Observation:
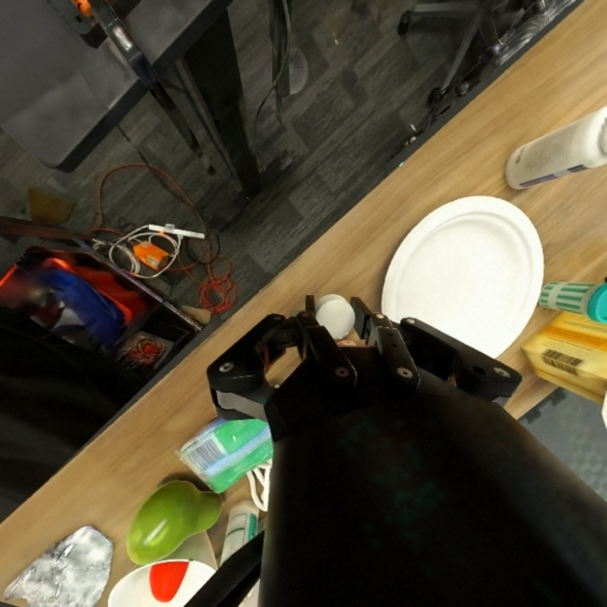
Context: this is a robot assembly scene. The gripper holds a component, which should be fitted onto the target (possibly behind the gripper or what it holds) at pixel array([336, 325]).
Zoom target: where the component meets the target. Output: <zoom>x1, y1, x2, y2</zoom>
<zoom>260, 230, 390, 360</zoom>
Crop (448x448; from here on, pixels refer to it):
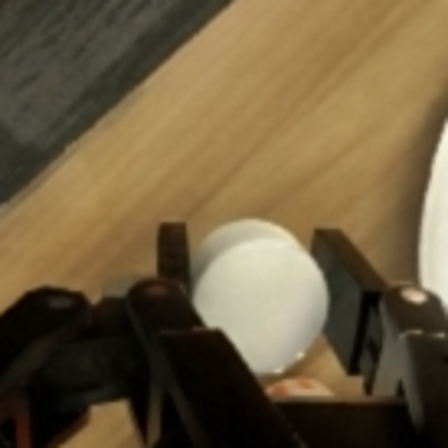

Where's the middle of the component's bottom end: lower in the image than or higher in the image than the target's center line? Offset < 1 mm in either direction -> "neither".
Higher

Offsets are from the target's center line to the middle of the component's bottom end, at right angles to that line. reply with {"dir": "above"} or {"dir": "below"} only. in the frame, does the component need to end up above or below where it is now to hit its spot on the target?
{"dir": "below"}

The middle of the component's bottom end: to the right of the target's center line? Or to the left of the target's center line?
Left

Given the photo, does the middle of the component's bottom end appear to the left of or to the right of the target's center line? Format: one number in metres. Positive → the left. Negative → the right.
0.0087
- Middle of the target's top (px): (265, 328)
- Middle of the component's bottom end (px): (247, 280)
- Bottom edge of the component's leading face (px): (244, 338)
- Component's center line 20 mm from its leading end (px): (261, 308)
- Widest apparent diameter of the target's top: 104 px
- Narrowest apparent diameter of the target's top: 94 px
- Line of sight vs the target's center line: 27 deg
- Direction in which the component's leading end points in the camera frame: [-0.02, -0.28, 0.96]
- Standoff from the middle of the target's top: 0.0097 m
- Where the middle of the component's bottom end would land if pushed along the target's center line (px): (237, 271)
